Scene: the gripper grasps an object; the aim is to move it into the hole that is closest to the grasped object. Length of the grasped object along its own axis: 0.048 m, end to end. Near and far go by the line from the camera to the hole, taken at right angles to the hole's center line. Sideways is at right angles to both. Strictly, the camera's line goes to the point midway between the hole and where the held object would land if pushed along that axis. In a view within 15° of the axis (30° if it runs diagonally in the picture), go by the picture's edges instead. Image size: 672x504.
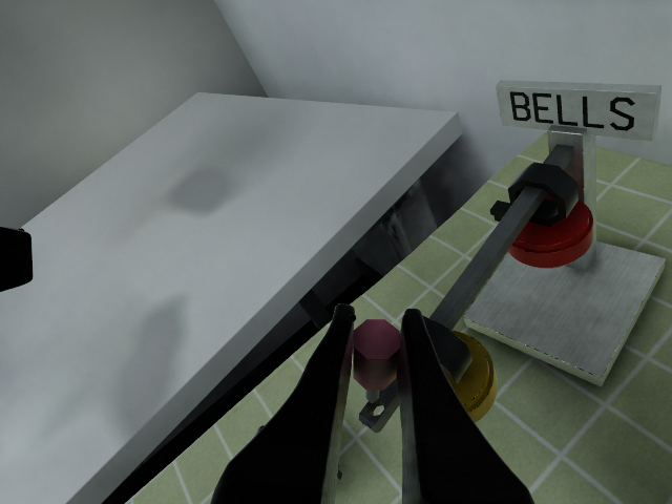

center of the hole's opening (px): (375, 406)
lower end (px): (371, 400)
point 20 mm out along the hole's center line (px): (358, 384)
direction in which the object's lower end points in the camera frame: [0.03, 0.66, 0.75]
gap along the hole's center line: 4.6 mm
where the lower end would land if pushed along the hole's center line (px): (375, 405)
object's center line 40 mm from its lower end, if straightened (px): (332, 350)

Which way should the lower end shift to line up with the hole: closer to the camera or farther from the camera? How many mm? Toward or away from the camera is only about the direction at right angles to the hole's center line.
closer, 0.5 mm

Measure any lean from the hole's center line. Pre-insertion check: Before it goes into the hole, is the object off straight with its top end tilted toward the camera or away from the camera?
Its top end is tilted 14° toward the camera.

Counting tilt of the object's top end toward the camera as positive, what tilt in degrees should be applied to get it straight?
-14°

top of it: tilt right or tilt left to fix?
left
